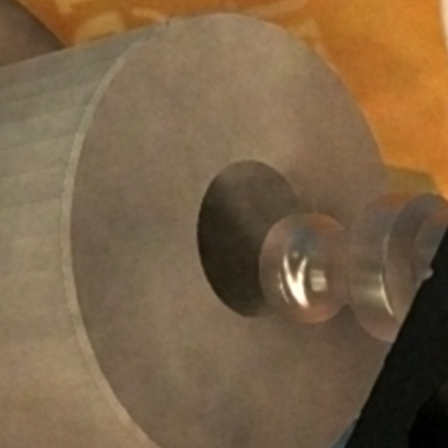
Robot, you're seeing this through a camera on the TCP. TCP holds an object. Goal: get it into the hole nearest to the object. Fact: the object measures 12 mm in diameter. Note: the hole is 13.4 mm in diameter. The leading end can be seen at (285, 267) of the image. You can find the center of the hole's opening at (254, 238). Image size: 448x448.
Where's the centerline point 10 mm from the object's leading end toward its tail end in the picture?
(374, 267)
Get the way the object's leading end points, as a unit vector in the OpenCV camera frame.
[-0.78, 0.13, 0.61]
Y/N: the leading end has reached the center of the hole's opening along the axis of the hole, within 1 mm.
Yes
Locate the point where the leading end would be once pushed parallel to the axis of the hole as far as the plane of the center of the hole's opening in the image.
(280, 268)
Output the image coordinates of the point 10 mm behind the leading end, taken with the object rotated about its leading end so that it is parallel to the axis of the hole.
(373, 256)
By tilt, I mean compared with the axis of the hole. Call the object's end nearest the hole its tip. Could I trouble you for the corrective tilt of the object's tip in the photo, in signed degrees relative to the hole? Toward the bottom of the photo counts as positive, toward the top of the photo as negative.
+4.9°
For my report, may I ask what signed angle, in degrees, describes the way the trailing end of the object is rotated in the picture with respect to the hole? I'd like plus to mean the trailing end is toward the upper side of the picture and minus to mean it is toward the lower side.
-4.9°
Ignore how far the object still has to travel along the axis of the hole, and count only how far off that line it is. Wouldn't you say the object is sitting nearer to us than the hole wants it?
No
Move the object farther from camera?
No
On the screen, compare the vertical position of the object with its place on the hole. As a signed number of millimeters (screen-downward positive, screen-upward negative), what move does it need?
-2.8 mm
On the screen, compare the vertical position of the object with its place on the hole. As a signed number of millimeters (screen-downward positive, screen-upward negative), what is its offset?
+2.8 mm
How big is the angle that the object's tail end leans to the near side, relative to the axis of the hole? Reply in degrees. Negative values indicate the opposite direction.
+0.3
